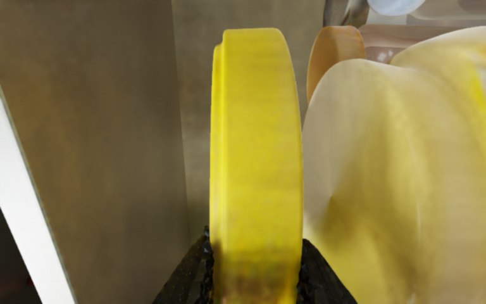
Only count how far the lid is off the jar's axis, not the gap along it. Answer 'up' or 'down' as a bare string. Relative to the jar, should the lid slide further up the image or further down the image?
down
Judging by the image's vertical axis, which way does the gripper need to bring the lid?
Down
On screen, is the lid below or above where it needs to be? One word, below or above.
above
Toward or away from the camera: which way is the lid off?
Away from the camera
